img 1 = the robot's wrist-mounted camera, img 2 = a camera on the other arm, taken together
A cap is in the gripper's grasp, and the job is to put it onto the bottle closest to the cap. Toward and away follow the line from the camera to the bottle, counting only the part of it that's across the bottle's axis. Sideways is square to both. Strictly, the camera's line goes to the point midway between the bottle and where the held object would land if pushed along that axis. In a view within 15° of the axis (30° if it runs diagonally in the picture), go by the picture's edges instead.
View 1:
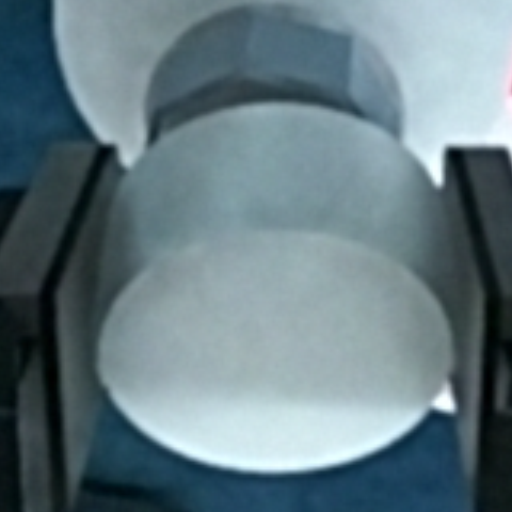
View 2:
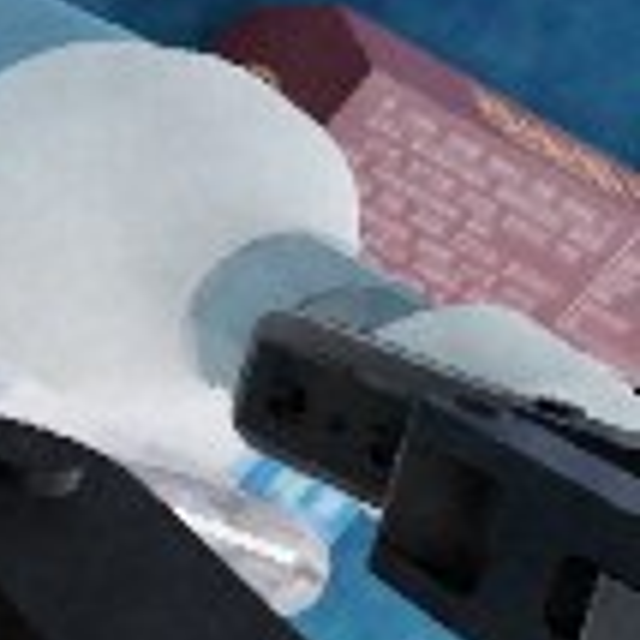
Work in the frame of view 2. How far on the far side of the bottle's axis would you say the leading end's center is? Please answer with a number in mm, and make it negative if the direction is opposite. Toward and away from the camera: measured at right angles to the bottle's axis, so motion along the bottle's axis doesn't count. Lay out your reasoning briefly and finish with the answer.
View 2: leading end at (424, 398), bottle at (352, 362)
View 1: leading end at (278, 236), bottle at (264, 185)
Let g be the gap along the axis, d the offset away from view 2's camera, and s the offset downward in view 2
s ≈ -1.0 mm
In view 2 it looks 9.2 mm out along the axis: 0.75 g + 0.67 d = 9.2
In view 1 it looks 2.3 mm across the axis (right is positive): 0.98 d - 0.21 s = 2.3
Solving: g = 10.4 mm, d = 2.1 mm
Answer: 2.1

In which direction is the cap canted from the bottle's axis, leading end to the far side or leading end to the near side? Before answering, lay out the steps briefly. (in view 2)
Leading end at (424, 398)
10 mm back along its center line: (482, 444)
If it were straight, that would be at (484, 435)
The difference has a component of 6.5 px to the far side
At about 5.89 px/mm, that's 6.5 / 5.89 = 1.1 mm
Its back end leans asin(1.1 / 10) = 6° that way, so its leading end points to the near side
Answer: near side

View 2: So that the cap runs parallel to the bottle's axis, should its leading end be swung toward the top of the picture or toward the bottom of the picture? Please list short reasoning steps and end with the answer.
Leading end at (424, 398)
10 mm back along its center line: (482, 444)
If it were straight, that would be at (484, 435)
The difference has a component of 8.5 px toward the bottom of the picture
At about 7.11 px/mm, that's 8.5 / 7.11 = 1.2 mm
Its back end leans asin(1.2 / 10) = 7° that way, so its leading end points toward the top of the picture
Answer: down
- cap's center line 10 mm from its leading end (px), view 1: (278, 304)
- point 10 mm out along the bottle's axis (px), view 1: (256, 235)
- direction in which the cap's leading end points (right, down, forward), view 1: [-0.04, -0.60, 0.80]
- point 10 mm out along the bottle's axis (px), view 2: (407, 396)
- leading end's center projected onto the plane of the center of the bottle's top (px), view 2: (367, 363)
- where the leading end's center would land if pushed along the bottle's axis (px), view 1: (285, 183)
